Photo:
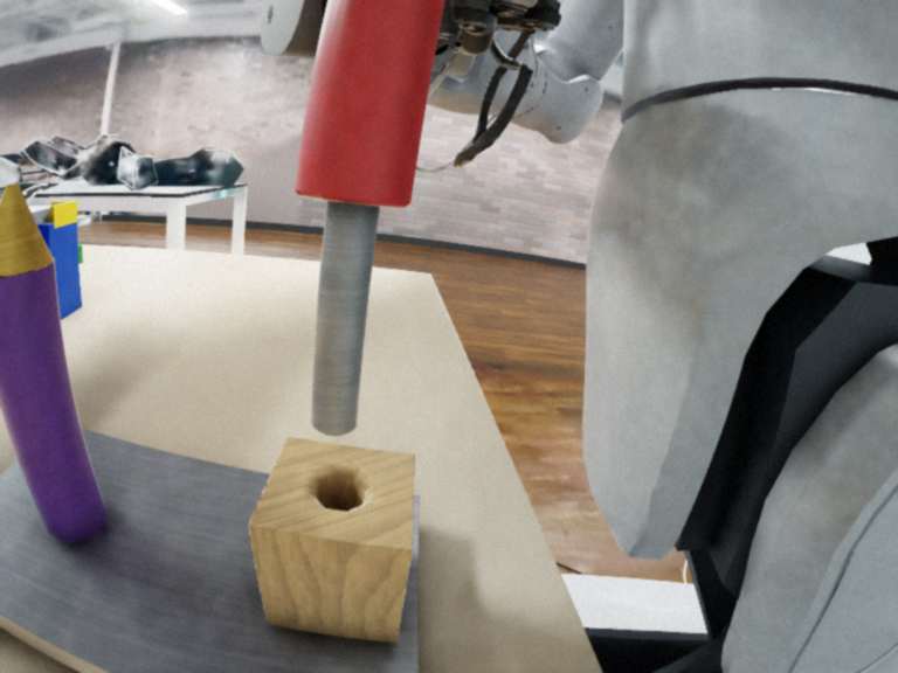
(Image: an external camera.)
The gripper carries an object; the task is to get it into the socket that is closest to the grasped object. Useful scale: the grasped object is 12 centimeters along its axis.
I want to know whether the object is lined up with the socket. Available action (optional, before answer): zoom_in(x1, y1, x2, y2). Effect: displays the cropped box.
zoom_in(90, 220, 450, 580)
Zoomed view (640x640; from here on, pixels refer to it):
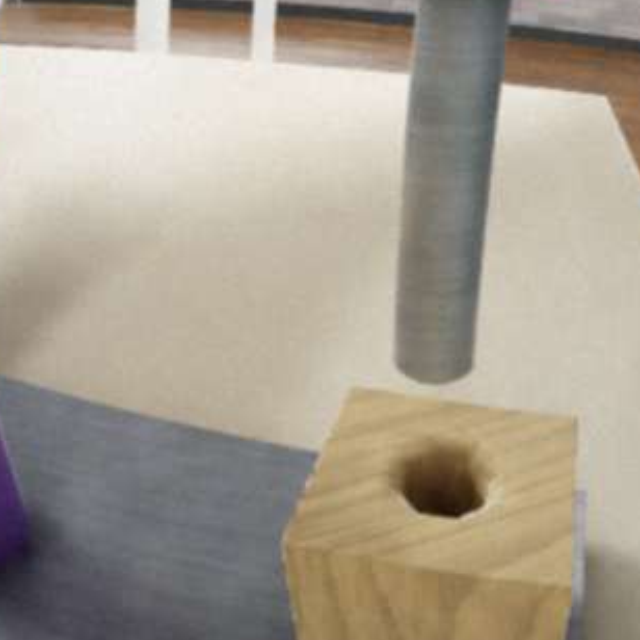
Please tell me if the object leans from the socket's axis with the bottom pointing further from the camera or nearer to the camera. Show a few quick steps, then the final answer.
If it were straight, the object would be seen about 57° from end-on
It's seen about 60° from end-on
Its rear end leans 60 - 57 = 3° further from the camera, so its bottom points nearer to the camera
=> Nearer
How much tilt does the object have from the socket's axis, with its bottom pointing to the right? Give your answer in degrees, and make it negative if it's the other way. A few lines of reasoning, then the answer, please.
Bottom at (433, 366)
30 mm back along its center line: (455, 77)
If it were straight, that would be at (453, 80)
The difference has a component of 1.7 px to the right
At about 10.95 px/mm, that's 1.7 / 10.95 = 0.2 mm
Its rear end leans asin(0.2 / 30) = 0° that way
=> 0
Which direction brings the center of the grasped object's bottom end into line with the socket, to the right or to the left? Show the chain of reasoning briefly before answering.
Bottom at (433, 366), socket at (445, 475)
Gap along the axis ≈ 14.9 mm
Pushed straight in, it lands at (429, 474)
Its miss has a component of 15.3 px to the left
Scale that way ≈ 8.74 px/mm
Offset = 15.3 / 8.74 = 1.8 mm
=> Right
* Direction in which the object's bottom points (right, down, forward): [-0.15, 0.94, 0.29]
